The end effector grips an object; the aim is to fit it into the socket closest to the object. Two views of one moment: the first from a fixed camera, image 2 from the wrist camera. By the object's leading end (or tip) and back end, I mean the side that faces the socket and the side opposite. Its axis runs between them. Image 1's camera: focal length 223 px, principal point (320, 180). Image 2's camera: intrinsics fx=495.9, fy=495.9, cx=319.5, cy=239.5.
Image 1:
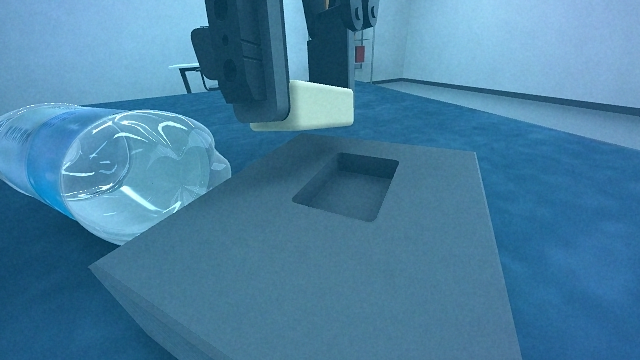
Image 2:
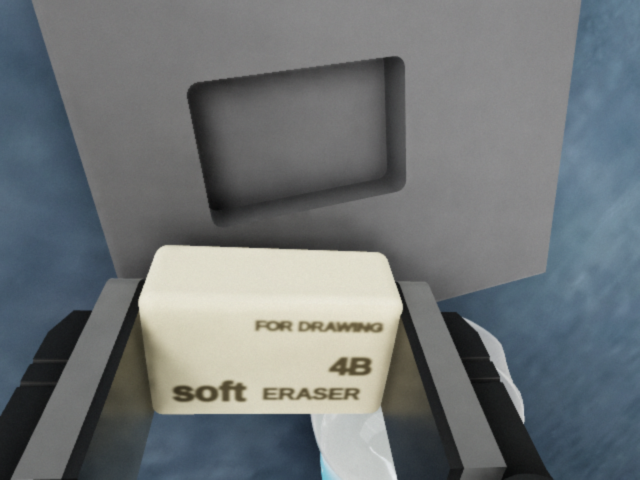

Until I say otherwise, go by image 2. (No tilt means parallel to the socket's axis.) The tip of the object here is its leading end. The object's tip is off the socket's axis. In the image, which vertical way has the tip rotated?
Up

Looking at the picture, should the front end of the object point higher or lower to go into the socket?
lower

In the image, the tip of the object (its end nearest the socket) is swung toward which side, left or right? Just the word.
right

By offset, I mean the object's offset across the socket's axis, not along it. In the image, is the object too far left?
Yes

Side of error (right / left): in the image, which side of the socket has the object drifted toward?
Left

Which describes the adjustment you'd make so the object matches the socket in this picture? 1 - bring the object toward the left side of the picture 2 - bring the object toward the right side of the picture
2

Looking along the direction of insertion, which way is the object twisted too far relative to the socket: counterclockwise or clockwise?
clockwise

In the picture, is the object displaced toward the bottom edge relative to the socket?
Yes

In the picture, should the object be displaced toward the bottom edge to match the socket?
No

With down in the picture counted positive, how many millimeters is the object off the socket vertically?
26.5 mm
